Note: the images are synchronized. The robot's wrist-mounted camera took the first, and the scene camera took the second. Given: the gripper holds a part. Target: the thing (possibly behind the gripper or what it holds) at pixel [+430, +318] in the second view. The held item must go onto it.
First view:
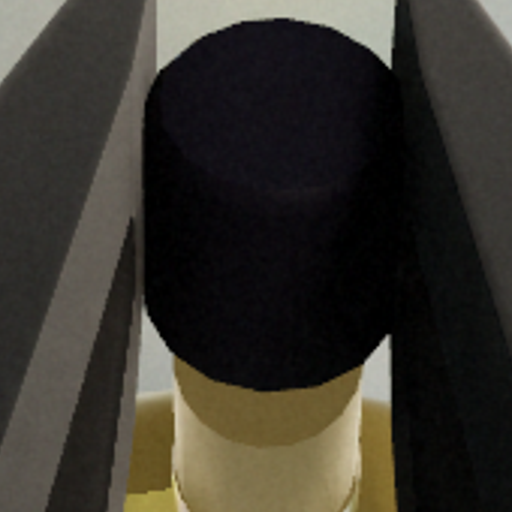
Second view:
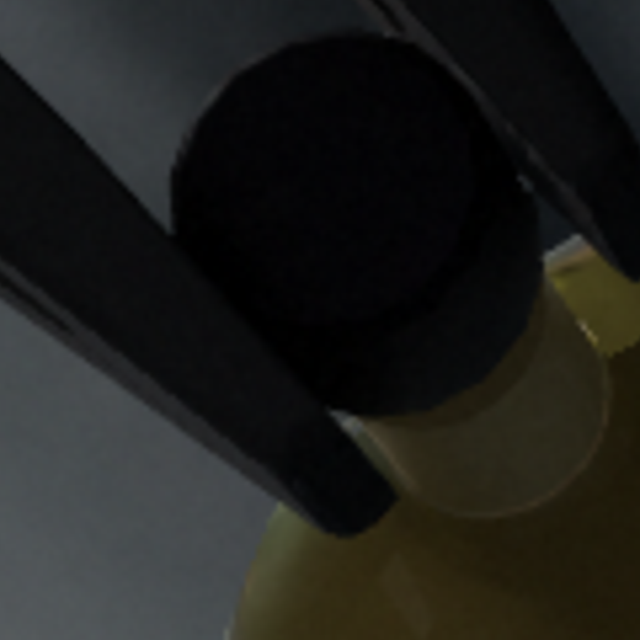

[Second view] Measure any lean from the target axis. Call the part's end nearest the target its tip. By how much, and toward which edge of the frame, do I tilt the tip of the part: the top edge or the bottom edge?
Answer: 8° toward the bottom edge
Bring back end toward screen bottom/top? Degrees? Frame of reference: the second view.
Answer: Toward screen top, 8°
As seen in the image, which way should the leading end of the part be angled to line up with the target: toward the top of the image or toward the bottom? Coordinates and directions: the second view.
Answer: bottom
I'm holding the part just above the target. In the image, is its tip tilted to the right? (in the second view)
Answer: No
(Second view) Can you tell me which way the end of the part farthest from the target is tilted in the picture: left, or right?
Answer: Right
